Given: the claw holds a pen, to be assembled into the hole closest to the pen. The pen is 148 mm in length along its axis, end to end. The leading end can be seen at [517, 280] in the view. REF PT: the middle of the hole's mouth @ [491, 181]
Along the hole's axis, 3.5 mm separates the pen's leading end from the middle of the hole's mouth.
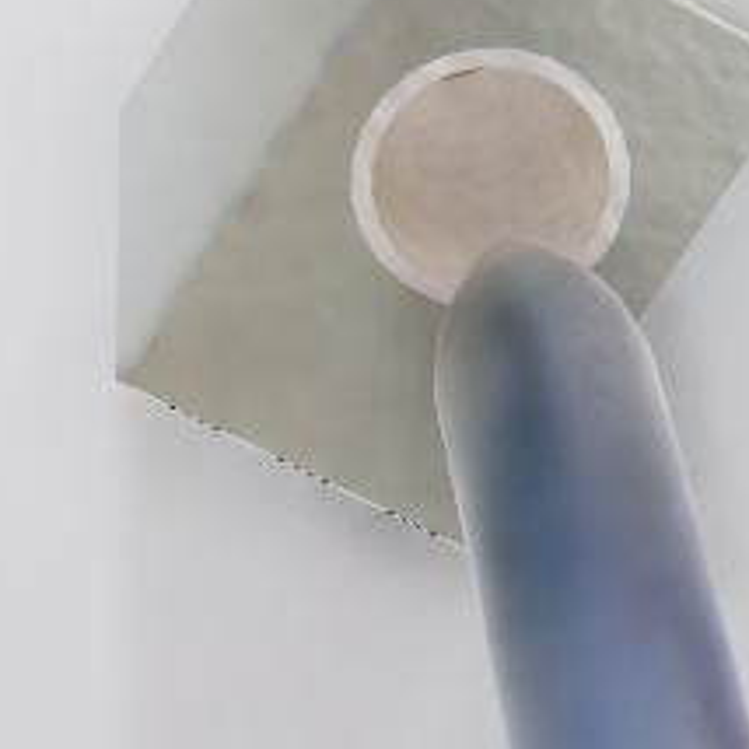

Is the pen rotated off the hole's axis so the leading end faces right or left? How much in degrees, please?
Right, 1 degree
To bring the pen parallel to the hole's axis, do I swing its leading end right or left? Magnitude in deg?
Left, 1 degree
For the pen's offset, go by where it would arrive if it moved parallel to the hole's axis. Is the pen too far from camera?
Yes
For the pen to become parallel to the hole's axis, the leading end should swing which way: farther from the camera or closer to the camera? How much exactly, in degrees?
Closer, 1 degree
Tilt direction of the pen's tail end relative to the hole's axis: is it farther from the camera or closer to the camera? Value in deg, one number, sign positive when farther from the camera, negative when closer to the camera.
-1
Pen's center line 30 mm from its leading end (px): [593, 577]
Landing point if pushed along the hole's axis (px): [509, 252]
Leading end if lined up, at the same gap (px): [500, 208]
